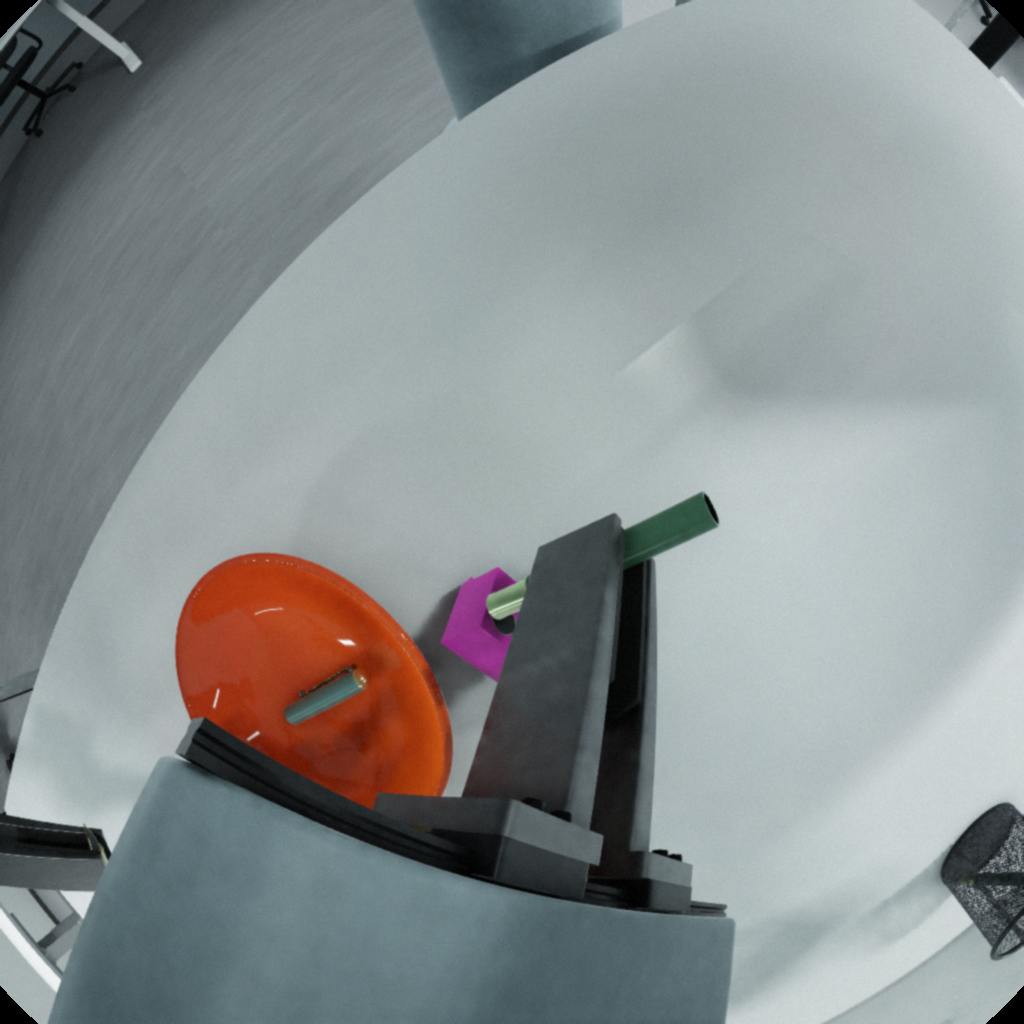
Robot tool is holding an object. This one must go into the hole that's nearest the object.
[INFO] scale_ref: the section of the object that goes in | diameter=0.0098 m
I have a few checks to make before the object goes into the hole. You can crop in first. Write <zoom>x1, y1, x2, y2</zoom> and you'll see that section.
<zoom>430, 530, 550, 650</zoom>
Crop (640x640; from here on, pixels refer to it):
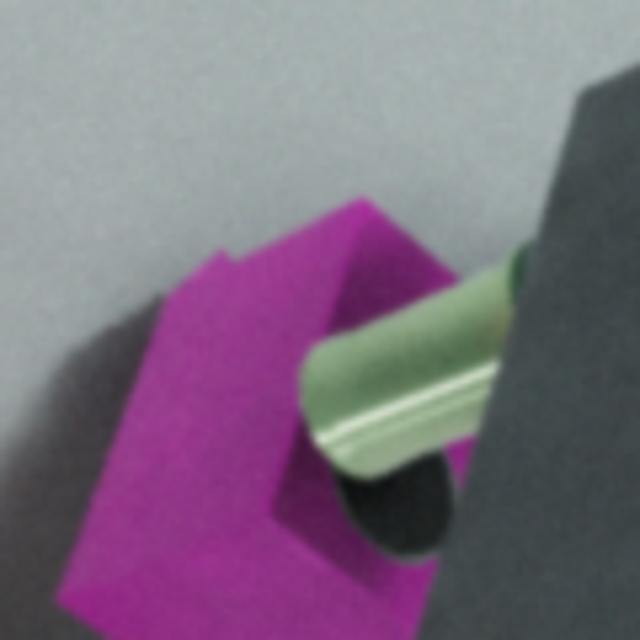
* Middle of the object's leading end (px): (343, 411)
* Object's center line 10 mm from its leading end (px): (454, 364)
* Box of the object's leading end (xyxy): [292, 343, 392, 480]
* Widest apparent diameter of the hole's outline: 163 px
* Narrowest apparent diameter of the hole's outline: 107 px
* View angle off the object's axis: 52 deg
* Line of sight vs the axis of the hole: 49 deg
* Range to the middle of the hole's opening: 18.5 cm
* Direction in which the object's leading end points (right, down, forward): [-0.75, 0.42, 0.51]
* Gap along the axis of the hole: 5 mm
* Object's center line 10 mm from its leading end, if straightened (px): (448, 365)
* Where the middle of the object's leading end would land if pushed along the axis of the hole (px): (290, 434)

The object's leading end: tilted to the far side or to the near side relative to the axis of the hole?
Near side

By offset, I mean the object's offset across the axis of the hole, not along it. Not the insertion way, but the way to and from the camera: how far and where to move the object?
8 mm farther from the camera

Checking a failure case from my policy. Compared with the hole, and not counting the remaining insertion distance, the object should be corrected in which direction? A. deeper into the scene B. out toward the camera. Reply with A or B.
A

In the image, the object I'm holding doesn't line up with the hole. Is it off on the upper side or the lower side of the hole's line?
upper

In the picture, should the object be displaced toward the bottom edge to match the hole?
Yes
